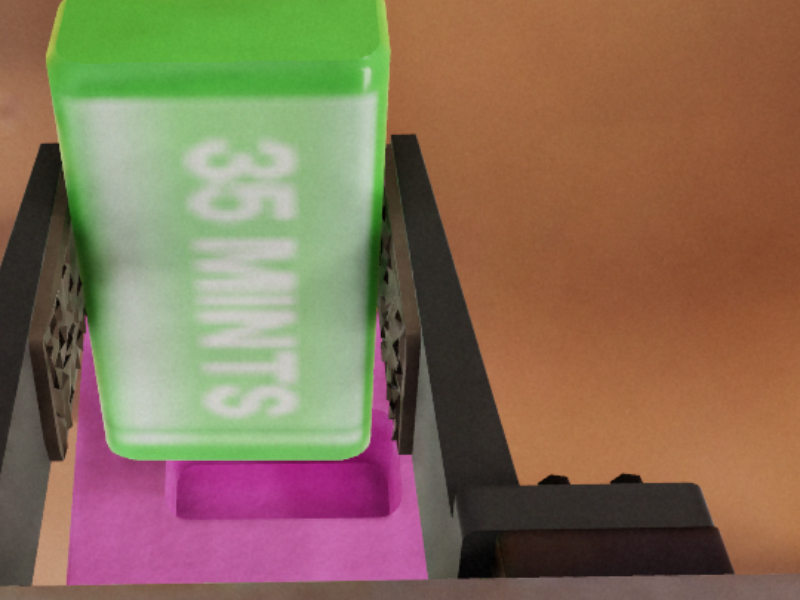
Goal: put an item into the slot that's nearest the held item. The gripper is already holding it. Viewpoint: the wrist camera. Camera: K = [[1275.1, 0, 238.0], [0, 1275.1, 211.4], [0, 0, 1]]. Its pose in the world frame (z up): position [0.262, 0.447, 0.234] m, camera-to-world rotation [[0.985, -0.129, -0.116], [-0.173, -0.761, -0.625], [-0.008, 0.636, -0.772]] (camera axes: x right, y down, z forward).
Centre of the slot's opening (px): [282, 463]
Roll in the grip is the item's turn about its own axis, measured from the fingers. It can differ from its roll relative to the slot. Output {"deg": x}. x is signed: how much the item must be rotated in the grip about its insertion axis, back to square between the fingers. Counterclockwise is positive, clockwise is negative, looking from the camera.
{"deg": 2}
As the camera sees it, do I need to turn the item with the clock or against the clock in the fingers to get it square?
against
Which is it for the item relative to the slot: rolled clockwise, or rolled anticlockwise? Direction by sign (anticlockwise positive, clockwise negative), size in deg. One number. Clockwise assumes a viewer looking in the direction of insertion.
-1
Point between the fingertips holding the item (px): [230, 205]
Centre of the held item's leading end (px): [239, 414]
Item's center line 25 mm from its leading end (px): [234, 318]
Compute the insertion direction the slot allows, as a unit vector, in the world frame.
[-0.14, -0.94, -0.30]
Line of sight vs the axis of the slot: 22°
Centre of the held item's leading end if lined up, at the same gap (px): [282, 388]
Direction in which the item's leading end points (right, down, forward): [0.03, 0.76, 0.65]
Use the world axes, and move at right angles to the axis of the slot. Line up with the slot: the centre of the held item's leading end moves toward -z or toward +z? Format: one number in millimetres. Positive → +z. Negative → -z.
-5
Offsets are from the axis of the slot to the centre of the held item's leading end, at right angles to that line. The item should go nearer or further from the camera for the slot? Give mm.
Further, 5 mm.
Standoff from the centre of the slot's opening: 36 mm
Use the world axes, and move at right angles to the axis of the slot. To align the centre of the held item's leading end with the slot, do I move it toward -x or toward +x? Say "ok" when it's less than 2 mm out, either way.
+x
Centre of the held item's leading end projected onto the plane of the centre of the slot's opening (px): [244, 487]
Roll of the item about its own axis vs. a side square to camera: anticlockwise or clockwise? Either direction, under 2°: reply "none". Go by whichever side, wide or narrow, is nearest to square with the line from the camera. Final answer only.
Clockwise
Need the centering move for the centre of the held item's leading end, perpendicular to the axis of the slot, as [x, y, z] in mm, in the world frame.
[8.2, 0.4, -4.9]
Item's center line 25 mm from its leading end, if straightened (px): [234, 352]
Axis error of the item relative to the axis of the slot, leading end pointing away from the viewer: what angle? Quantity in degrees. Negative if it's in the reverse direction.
-16
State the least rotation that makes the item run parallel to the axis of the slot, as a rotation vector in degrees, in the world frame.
[16, -2, 0]
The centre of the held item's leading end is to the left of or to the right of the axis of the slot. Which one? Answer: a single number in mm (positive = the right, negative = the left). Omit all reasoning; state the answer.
-8
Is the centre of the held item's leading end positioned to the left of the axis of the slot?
Yes
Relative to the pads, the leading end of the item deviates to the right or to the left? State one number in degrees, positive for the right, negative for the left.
0
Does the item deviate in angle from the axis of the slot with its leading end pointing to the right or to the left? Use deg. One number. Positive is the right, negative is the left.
0
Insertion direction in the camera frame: [0.03, 0.55, 0.84]
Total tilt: 16°
